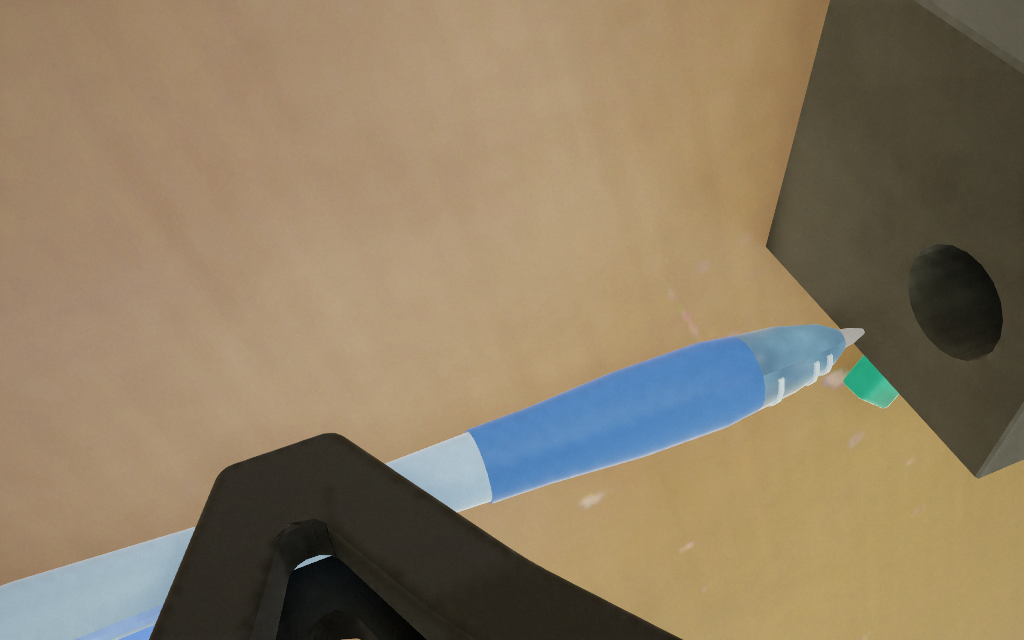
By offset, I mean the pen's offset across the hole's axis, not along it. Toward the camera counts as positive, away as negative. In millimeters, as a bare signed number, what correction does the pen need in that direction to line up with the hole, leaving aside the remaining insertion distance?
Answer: 8
